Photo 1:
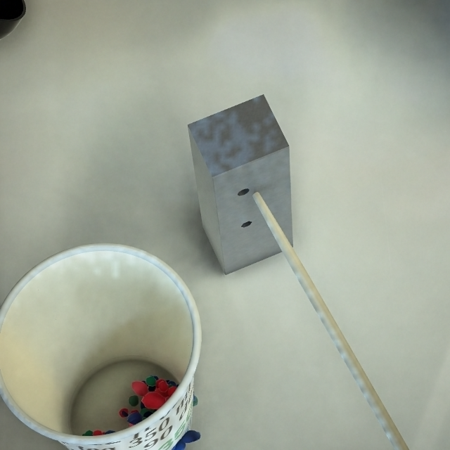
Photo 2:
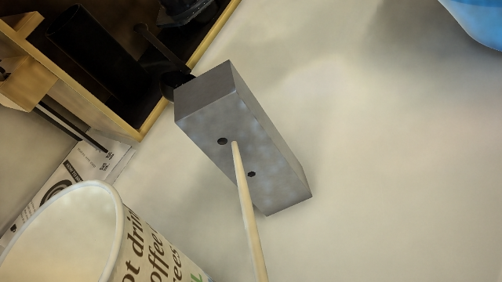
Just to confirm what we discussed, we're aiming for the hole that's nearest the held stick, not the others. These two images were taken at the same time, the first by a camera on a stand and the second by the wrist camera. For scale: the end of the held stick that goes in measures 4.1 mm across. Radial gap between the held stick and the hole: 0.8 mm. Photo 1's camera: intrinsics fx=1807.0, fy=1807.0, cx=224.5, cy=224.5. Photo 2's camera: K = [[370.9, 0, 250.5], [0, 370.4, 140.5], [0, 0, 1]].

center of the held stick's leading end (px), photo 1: [255, 193]
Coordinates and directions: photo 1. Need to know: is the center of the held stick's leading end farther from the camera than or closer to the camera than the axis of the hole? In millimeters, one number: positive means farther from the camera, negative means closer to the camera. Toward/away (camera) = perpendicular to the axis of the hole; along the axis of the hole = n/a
+4.3
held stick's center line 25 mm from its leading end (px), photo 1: [280, 237]
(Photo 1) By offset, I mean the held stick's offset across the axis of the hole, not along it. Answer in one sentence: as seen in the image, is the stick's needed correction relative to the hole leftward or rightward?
Its needed correction is leftward.
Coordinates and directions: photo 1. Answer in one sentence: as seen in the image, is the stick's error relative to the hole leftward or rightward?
Its error is rightward.
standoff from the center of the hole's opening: 1.4 mm
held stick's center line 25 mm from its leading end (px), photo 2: [240, 173]
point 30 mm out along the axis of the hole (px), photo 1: [270, 248]
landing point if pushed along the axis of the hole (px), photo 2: [233, 141]
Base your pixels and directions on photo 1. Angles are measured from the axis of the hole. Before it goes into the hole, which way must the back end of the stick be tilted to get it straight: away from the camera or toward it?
The back end must be tilted 5° away from the camera.
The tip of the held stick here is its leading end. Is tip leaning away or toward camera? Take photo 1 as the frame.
away
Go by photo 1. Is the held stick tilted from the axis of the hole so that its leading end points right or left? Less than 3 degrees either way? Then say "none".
left
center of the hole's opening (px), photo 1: [243, 192]
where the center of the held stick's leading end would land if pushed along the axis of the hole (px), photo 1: [254, 191]
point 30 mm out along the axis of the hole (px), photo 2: [229, 183]
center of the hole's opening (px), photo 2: [222, 141]
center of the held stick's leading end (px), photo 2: [234, 142]
